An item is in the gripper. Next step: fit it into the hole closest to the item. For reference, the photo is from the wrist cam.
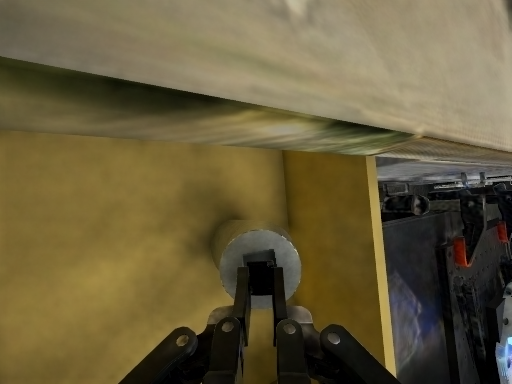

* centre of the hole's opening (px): [260, 270]
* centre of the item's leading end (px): [259, 275]
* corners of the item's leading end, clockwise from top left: [246, 260], [273, 260], [273, 290], [246, 291]
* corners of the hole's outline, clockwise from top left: [239, 254], [273, 248], [280, 286], [246, 291]
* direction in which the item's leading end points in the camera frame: [0.01, -0.14, 0.99]
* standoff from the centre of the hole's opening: 4 mm
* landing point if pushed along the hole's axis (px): [260, 273]
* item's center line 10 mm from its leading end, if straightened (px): [259, 282]
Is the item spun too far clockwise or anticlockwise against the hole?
clockwise
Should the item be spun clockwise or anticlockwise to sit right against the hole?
anticlockwise
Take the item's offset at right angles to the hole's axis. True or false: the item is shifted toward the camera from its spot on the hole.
False
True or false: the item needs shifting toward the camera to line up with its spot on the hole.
True
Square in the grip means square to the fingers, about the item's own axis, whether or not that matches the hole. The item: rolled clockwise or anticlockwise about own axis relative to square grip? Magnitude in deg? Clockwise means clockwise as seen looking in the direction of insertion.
clockwise, 1.1 degrees
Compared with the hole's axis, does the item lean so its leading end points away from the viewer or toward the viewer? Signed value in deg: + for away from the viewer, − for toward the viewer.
-4.0
